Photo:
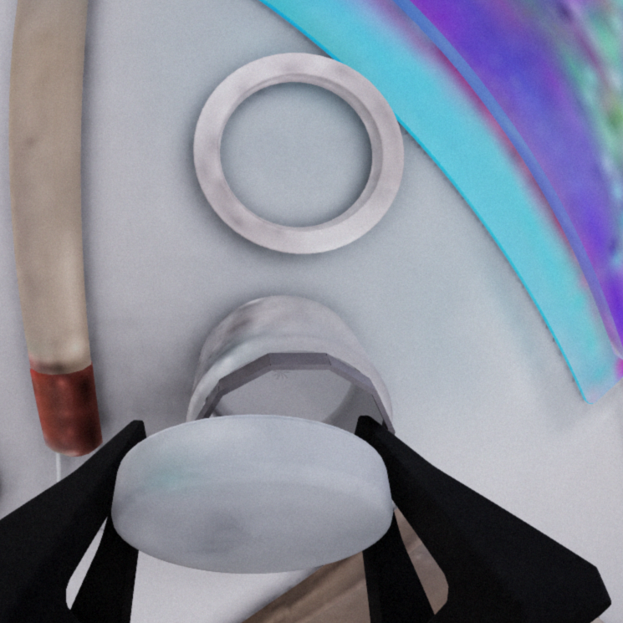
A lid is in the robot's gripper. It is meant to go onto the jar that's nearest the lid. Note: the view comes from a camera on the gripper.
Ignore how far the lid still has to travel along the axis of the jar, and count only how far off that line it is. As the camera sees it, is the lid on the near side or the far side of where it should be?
the near side
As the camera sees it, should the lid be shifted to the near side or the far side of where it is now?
the far side
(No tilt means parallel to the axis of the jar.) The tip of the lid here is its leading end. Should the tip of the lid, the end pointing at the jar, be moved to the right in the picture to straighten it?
No
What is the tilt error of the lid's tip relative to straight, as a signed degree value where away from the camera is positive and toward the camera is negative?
-22°
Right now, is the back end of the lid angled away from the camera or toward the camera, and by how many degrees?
Away from the camera, 22 degrees
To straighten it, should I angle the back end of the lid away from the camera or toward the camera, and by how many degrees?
Toward the camera, 22 degrees
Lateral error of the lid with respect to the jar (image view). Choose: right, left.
Left
